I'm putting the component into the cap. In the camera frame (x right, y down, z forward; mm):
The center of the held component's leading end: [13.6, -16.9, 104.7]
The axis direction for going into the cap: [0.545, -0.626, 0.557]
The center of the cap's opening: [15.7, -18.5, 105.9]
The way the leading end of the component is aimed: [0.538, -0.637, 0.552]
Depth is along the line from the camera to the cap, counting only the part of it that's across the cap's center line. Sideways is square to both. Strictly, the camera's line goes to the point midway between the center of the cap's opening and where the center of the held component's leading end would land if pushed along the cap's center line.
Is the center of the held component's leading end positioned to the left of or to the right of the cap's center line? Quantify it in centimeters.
left, 0.05 cm
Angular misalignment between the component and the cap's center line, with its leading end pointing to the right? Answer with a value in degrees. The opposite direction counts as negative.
-0.7
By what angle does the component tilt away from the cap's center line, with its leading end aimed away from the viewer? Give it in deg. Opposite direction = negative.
-0.3
